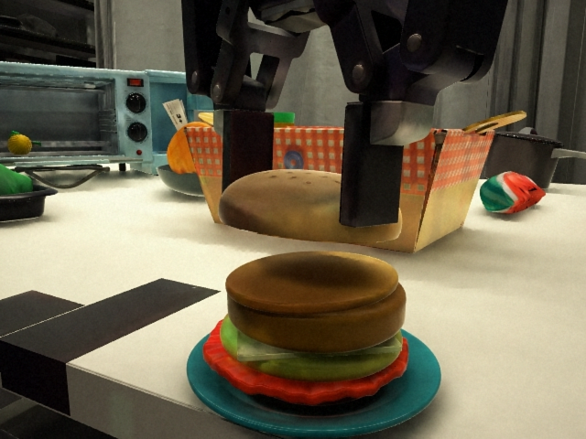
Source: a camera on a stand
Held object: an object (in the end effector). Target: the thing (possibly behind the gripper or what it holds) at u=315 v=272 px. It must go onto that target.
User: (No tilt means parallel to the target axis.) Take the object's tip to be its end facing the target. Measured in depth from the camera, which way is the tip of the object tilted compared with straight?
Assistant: Toward the camera
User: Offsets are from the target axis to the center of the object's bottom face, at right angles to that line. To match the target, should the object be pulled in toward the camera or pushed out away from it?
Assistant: Pulled in
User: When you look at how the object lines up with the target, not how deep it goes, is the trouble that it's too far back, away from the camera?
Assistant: Yes
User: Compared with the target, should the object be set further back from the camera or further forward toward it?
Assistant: Further forward
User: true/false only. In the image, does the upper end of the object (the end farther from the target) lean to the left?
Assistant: false
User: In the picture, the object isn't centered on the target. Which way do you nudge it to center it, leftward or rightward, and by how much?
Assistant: Rightward, 2.9 mm
